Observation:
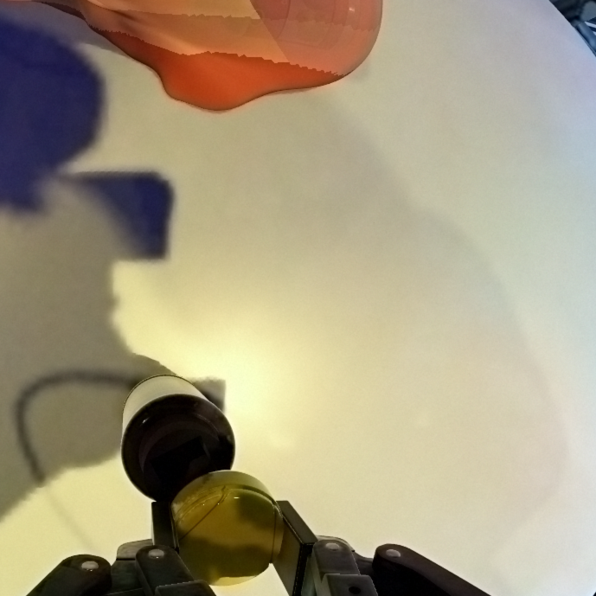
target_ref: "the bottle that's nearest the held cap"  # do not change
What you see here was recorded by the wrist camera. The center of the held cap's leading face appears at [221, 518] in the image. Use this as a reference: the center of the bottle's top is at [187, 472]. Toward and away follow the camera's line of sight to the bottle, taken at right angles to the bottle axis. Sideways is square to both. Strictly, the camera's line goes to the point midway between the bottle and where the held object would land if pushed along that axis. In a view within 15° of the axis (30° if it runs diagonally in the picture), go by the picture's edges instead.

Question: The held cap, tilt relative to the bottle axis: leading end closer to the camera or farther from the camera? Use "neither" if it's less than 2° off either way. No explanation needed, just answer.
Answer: Closer
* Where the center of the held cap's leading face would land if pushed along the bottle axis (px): [216, 506]
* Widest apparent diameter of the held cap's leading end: 109 px
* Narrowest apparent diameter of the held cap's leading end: 88 px
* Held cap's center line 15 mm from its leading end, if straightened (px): [230, 536]
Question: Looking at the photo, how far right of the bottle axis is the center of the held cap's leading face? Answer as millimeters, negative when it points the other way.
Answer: 6
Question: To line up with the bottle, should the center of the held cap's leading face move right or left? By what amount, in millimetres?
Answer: Left, 6 mm
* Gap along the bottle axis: 11 mm
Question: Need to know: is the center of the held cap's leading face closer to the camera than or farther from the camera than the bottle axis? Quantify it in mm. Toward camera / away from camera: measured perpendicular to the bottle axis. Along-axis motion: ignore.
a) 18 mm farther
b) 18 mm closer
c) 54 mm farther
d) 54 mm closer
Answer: a
